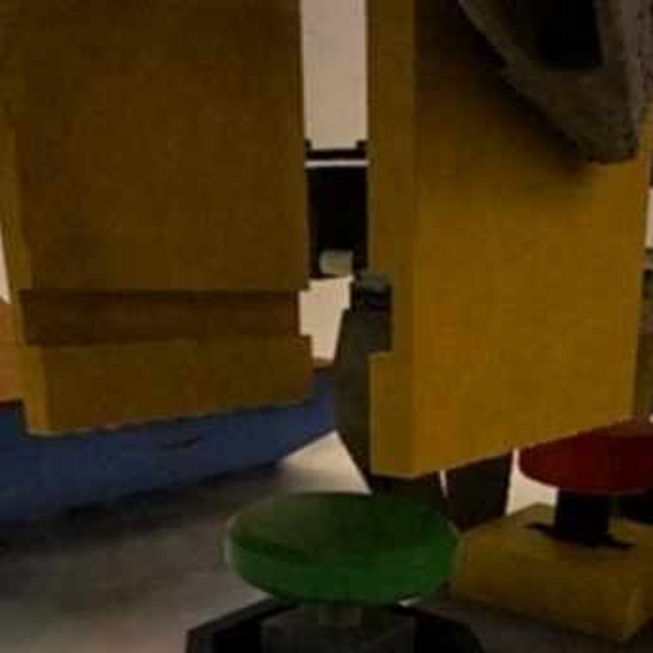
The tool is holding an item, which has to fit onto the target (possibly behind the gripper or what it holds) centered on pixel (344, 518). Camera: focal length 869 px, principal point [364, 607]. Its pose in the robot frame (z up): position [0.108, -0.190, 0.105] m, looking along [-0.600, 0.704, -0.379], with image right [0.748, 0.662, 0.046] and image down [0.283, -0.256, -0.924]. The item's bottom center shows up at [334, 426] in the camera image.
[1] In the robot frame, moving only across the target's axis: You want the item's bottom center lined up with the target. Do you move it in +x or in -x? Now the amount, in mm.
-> 0 mm

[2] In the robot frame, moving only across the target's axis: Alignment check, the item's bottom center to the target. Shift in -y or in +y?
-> +y

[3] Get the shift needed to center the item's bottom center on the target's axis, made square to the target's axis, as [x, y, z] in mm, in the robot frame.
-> [-0.5, 3.1, 0.0]

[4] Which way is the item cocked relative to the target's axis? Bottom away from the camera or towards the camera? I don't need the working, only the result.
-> towards

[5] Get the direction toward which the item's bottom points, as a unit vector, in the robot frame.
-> [0.09, 0.00, -1.00]

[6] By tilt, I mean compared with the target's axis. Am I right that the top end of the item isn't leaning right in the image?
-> Yes

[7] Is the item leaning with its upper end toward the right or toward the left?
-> Its upper end is leaning toward the left.

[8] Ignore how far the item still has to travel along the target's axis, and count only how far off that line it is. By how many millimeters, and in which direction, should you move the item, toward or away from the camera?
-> 3 mm away from the camera

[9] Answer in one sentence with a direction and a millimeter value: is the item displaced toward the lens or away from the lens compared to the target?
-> It is displaced 3 mm toward the lens.

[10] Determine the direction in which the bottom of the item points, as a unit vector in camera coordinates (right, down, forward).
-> [0.02, 0.95, 0.32]

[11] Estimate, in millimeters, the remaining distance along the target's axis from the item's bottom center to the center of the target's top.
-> 13 mm

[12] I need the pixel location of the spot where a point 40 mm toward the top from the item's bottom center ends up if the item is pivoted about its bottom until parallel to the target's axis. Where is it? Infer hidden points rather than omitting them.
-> [346, 61]

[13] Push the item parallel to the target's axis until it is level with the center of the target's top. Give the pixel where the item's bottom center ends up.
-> [331, 523]

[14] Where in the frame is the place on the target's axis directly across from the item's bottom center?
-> [348, 422]
